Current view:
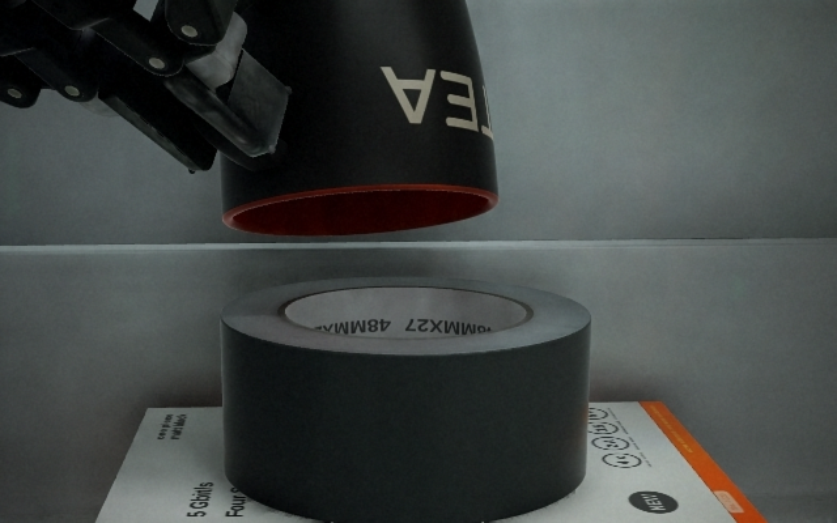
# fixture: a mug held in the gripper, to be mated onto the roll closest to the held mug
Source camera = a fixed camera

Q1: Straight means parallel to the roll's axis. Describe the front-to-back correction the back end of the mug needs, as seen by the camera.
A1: Leaning toward the camera
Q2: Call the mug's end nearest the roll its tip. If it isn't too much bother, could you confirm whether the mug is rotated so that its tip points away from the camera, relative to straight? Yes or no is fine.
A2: No
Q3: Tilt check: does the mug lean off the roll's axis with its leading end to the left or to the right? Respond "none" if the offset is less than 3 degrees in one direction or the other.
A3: Right
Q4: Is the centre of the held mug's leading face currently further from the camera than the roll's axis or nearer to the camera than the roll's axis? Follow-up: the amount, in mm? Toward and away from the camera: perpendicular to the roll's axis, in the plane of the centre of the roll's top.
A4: Further, 8.0 mm
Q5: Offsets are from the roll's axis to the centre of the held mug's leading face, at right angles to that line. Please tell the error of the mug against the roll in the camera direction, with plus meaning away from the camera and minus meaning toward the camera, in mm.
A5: +8.0 mm
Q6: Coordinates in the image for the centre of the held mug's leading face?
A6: x=361, y=215
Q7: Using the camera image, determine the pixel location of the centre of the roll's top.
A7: x=405, y=309
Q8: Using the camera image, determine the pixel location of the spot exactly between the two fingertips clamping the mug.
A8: x=239, y=132
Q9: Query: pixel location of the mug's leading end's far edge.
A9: x=366, y=234
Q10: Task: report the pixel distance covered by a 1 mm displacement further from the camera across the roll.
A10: 0.7
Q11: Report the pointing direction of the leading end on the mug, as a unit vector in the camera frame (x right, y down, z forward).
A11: [0.08, 0.99, -0.12]
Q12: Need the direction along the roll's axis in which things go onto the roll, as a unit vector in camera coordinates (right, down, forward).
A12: [-0.01, 0.98, 0.17]
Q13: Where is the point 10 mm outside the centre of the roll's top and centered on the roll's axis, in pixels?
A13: x=405, y=278
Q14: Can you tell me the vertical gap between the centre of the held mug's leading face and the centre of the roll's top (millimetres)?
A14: 29.1 mm
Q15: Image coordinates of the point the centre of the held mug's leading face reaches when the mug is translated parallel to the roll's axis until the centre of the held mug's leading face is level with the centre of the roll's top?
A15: x=361, y=304
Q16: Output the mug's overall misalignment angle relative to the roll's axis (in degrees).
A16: 17.6 degrees
